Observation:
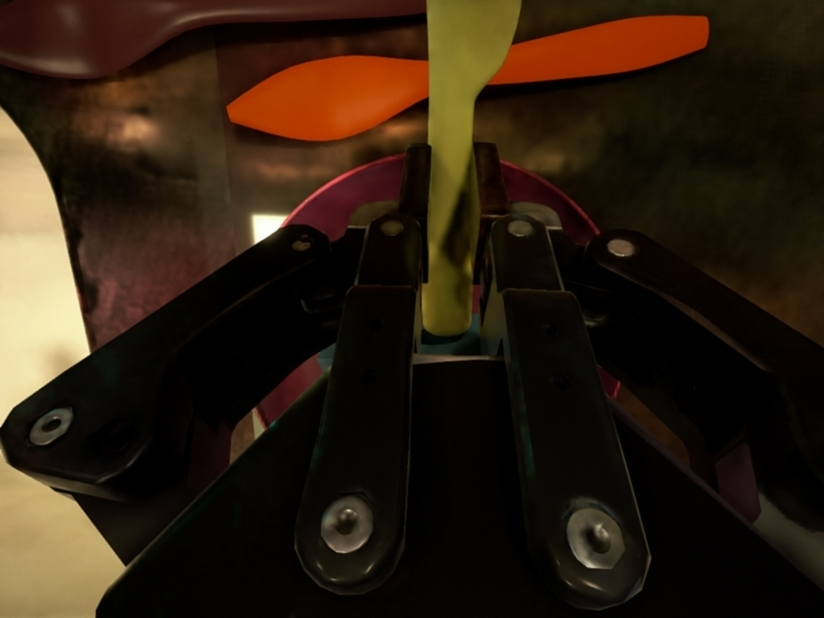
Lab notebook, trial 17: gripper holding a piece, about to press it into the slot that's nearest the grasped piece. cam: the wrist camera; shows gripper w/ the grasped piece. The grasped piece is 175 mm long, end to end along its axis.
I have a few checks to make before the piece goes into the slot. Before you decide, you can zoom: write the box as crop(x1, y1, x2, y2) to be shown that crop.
crop(310, 200, 530, 420)
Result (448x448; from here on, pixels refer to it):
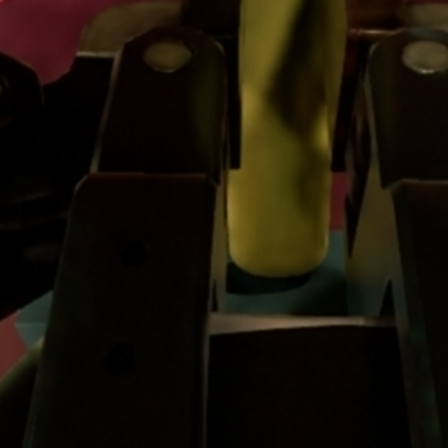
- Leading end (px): [277, 272]
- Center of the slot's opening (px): [261, 275]
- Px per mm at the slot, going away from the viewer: 3.7
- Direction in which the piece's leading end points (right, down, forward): [0.05, 0.70, 0.72]

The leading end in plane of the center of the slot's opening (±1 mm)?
Yes
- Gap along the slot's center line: 0.7 mm
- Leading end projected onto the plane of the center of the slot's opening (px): [277, 274]
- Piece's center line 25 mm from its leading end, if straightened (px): [265, 191]

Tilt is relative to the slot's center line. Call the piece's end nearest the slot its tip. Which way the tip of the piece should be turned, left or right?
It should be turned to the right.

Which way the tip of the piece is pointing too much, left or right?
It points too much to the left.

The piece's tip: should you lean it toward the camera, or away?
away

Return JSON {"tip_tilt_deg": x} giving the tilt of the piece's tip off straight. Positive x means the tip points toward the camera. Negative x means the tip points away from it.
{"tip_tilt_deg": 2}
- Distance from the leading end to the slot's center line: 3.6 mm
